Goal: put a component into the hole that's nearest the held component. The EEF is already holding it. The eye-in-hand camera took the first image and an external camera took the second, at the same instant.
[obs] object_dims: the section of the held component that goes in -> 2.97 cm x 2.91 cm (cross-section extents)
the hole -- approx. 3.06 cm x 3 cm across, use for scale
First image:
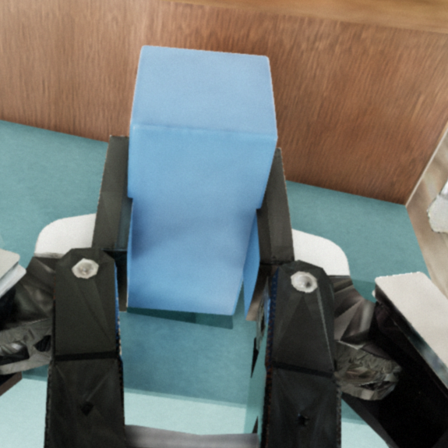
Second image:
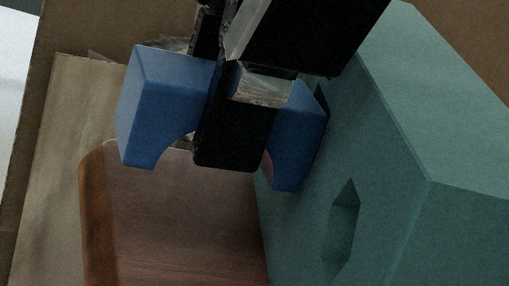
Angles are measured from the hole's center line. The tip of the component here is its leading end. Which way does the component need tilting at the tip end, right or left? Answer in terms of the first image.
Left

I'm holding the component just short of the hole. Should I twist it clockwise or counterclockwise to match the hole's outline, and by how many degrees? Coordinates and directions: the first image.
Counterclockwise, 2 degrees.

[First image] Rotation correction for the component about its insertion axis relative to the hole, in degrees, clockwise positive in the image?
-2

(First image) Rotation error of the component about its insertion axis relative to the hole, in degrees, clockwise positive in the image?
+2

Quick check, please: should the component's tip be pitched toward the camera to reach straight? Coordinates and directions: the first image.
Yes

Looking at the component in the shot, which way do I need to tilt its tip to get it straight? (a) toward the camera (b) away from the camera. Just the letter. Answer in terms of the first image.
a

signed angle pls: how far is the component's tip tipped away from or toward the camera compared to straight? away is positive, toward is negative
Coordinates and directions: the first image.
+4°
